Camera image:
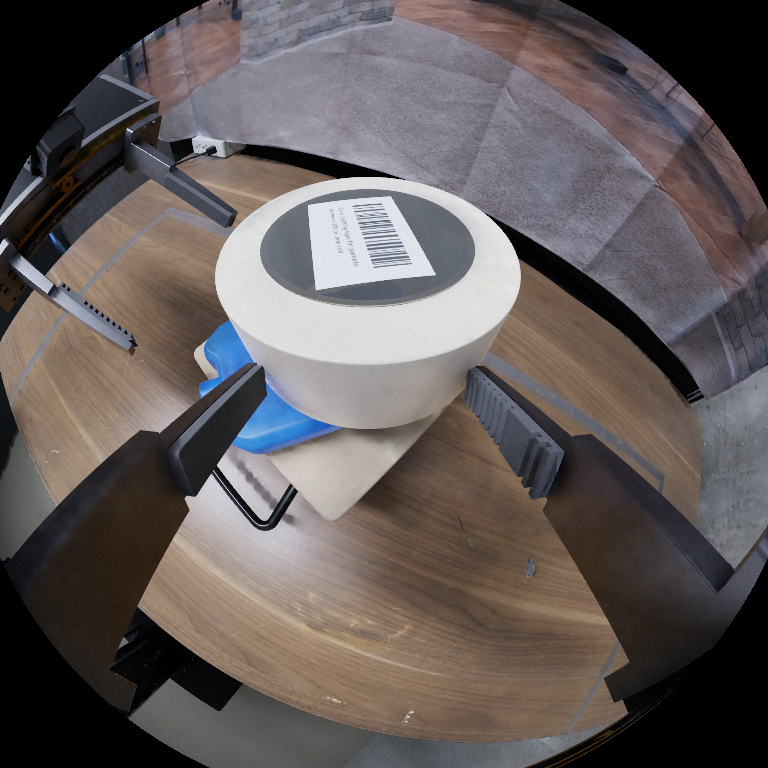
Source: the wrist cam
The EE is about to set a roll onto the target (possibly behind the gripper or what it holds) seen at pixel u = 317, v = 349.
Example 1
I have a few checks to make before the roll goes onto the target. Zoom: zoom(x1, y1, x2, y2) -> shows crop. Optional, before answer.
zoom(90, 110, 560, 580)
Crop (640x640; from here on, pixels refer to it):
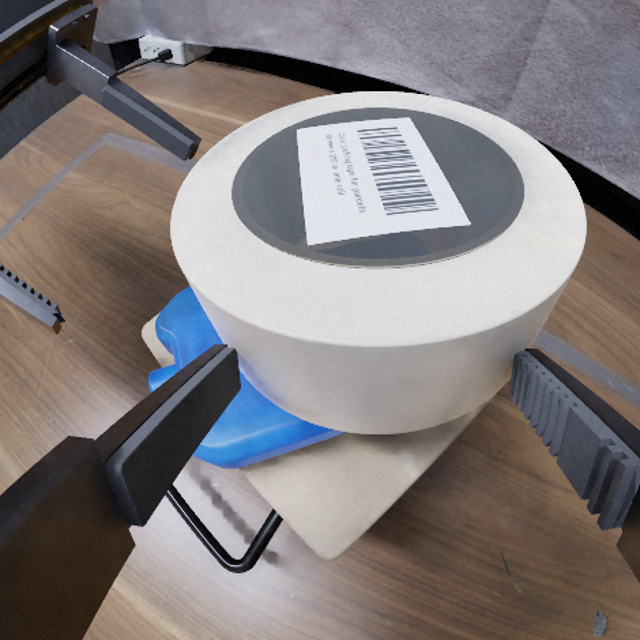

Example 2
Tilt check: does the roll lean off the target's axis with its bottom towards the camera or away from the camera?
Towards

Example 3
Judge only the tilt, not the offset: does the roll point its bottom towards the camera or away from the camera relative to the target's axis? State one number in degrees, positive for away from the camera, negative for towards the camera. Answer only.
-6

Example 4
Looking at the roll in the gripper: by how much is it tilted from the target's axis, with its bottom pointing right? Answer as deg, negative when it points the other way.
+7

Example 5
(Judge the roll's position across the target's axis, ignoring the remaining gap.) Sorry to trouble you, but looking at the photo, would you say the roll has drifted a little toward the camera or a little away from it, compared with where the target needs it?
away

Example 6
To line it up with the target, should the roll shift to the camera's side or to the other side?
the camera's side

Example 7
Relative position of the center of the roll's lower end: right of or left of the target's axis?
Right

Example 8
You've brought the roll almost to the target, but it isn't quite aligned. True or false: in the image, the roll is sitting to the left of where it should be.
False

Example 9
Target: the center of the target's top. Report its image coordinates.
(309, 326)

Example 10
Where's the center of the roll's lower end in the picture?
(378, 278)

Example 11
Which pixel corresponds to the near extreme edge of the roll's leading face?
(375, 435)

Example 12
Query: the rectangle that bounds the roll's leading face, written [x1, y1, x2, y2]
[221, 185, 535, 435]

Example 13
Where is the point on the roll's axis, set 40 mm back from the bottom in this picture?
(378, 187)

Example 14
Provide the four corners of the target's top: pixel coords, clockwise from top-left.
(154, 296), (413, 228), (484, 363), (181, 464)

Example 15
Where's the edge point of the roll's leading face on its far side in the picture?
(381, 185)

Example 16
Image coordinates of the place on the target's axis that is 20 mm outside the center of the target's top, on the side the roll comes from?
(307, 300)

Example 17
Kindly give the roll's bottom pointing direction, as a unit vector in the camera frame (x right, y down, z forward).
[-0.04, 0.47, 0.88]

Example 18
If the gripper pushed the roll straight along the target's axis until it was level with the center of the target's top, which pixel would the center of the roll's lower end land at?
(370, 315)
